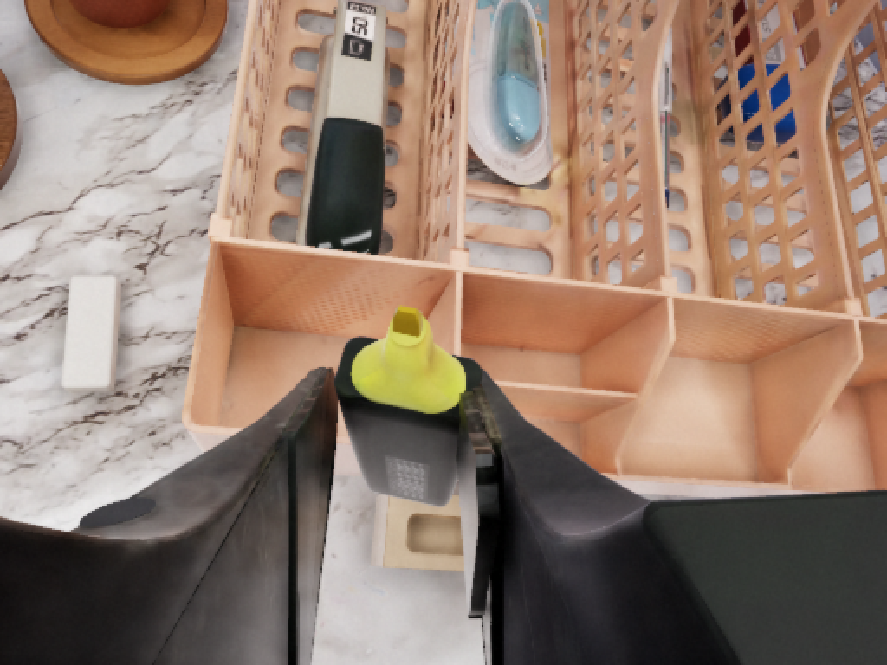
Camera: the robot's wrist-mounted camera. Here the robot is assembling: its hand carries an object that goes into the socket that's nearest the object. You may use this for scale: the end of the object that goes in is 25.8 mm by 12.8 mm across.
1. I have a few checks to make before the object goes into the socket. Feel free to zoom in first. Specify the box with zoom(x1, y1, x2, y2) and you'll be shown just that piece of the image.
zoom(240, 175, 730, 665)
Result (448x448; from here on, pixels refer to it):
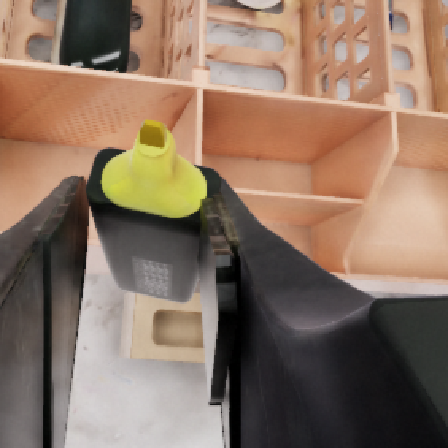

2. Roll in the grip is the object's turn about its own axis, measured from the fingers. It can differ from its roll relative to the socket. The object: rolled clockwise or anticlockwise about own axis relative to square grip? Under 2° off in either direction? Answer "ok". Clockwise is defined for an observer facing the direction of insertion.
clockwise

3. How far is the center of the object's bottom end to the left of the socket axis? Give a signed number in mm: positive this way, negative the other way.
24.5

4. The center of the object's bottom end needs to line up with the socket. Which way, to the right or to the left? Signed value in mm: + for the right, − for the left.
24.5

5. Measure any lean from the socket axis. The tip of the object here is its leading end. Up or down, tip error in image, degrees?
Down 10°

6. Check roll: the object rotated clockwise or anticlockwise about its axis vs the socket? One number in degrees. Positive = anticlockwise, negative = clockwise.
-10

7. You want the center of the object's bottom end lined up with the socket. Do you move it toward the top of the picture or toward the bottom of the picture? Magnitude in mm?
down, 13.1 mm

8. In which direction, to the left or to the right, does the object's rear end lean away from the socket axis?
left

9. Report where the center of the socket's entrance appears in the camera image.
[184, 328]

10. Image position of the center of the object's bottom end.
[156, 279]

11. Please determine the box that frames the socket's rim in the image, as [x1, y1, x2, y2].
[150, 308, 217, 349]

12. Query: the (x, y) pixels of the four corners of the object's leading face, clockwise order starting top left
[123, 253], [197, 269], [189, 306], [113, 289]

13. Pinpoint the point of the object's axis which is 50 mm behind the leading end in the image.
[154, 224]

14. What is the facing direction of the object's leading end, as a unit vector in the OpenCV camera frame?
[-0.04, 0.47, 0.88]

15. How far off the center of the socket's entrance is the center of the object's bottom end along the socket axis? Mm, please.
Unclear from nearly end-on: about 59 to 87 mm. A look from the side would settle it.

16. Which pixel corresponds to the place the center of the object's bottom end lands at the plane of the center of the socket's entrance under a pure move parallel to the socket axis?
[126, 295]
